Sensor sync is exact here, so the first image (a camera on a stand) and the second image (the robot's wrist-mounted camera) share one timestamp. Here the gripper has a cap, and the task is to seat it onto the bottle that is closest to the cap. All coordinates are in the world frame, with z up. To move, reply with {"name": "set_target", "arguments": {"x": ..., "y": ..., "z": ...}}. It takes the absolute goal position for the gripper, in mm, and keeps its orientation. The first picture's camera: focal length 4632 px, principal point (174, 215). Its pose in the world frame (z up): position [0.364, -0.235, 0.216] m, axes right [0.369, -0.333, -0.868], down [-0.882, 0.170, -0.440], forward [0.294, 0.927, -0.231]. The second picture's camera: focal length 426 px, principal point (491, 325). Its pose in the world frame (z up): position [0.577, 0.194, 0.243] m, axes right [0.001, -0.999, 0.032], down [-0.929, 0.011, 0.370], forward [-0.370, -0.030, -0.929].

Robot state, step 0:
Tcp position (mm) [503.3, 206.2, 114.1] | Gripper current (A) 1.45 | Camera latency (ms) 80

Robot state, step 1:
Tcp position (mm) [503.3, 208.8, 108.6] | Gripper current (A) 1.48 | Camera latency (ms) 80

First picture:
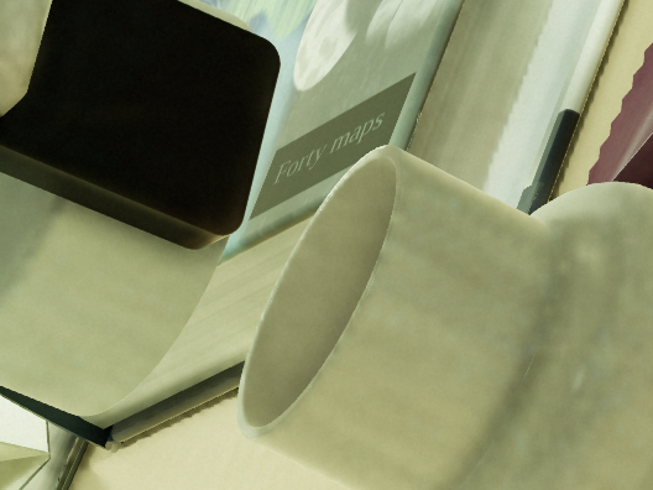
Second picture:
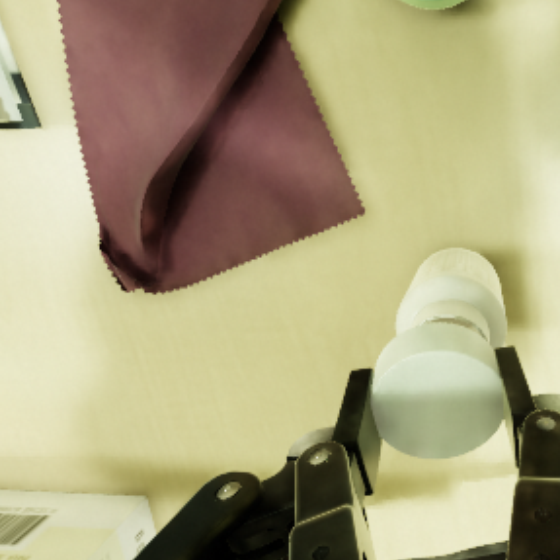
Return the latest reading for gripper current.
1.48 A
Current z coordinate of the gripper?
108.6
